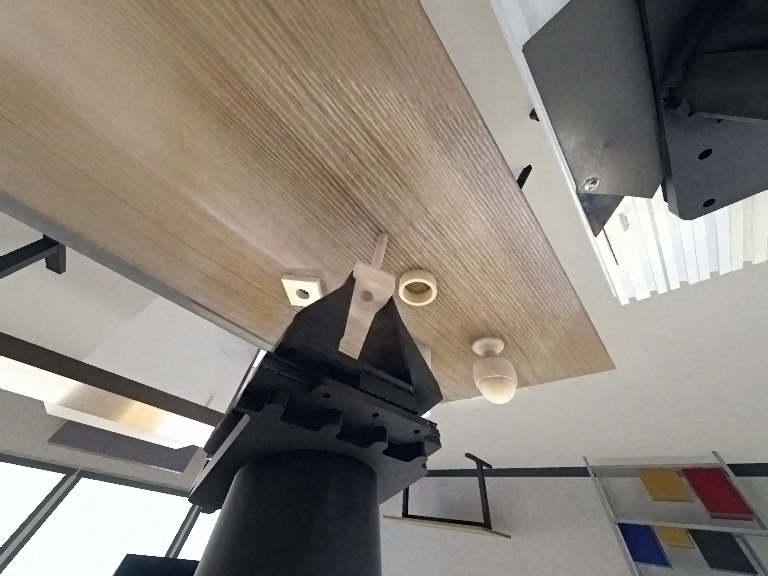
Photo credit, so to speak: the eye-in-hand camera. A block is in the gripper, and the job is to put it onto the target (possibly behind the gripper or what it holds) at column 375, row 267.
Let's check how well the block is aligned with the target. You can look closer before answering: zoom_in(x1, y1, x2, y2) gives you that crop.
zoom_in(310, 230, 410, 330)
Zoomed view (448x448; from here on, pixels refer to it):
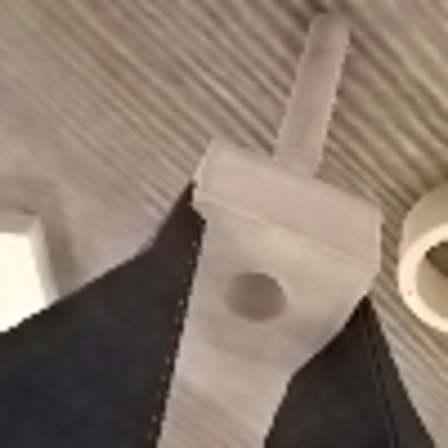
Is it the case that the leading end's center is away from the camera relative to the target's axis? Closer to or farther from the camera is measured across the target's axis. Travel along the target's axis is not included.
No
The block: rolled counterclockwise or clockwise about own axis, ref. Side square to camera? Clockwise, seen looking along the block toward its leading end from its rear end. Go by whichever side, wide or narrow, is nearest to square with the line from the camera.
Clockwise
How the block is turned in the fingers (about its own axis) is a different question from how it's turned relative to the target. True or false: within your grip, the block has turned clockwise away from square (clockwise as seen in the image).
False
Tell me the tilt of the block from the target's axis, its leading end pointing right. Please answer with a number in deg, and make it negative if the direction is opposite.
-2
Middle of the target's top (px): (293, 169)
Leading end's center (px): (267, 233)
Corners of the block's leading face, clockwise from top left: (213, 133), (387, 207), (313, 320), (154, 258)
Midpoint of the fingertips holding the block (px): (266, 266)
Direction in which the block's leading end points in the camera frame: [0.08, -0.64, 0.76]
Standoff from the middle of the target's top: 21.7 mm
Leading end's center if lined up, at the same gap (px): (273, 248)
